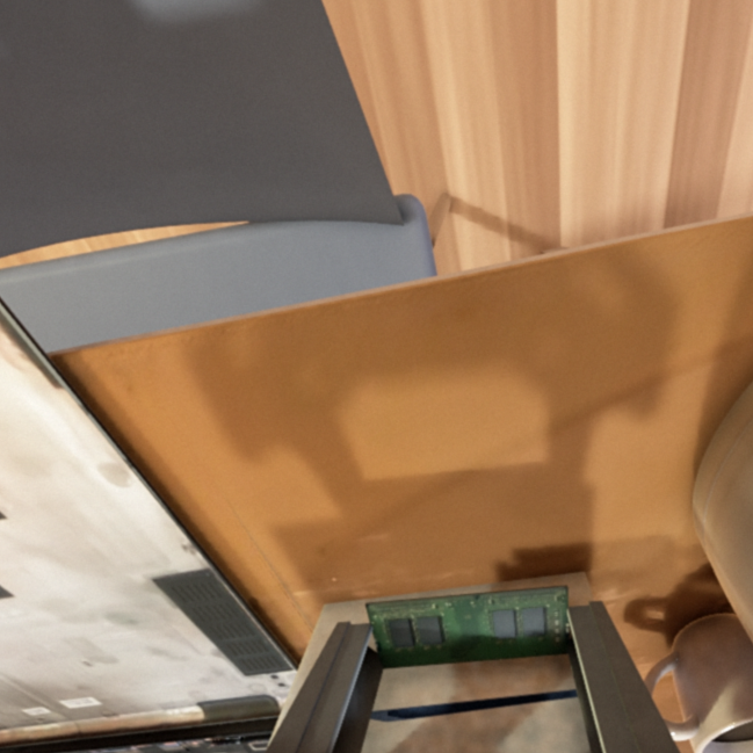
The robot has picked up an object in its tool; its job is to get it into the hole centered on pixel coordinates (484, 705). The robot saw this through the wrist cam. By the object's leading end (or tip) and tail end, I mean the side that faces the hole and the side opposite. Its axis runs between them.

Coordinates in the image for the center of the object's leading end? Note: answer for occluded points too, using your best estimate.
(474, 661)
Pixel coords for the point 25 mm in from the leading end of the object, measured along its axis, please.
(466, 603)
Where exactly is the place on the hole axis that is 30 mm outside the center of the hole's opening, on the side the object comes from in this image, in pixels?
(470, 658)
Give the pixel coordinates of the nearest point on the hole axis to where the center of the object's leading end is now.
(479, 690)
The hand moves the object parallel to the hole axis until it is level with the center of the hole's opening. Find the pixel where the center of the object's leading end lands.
(479, 676)
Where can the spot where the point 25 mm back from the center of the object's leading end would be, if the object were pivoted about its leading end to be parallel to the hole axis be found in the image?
(462, 618)
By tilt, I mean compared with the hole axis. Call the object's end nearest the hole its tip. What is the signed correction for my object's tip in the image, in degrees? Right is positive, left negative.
6.6°
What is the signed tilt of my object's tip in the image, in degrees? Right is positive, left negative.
-6.6°
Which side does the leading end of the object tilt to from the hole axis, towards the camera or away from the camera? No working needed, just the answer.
Towards
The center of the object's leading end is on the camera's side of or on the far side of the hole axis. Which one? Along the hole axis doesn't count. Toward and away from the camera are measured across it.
Far side
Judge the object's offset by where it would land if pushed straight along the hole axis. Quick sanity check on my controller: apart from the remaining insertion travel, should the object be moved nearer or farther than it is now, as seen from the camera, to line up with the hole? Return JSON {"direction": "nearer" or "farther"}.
{"direction": "nearer"}
